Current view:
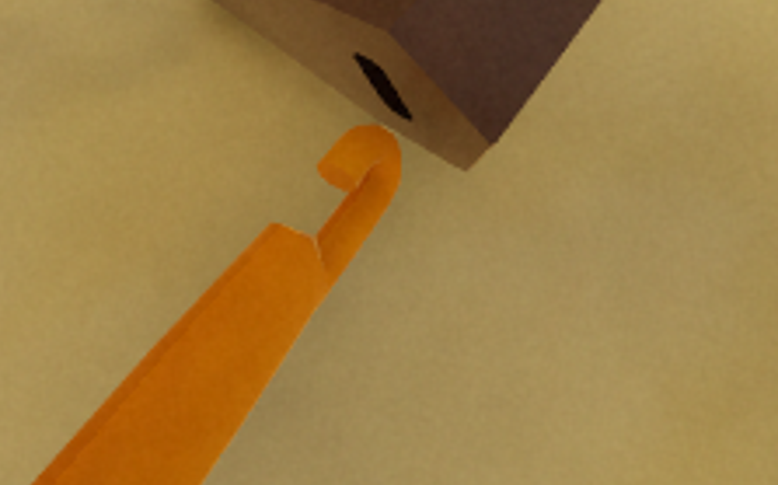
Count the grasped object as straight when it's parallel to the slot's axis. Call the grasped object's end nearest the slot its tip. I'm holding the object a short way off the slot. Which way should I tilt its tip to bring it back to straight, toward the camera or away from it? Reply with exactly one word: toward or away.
toward

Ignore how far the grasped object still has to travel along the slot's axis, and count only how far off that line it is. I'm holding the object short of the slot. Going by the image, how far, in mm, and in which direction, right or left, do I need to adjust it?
6.6 mm, left
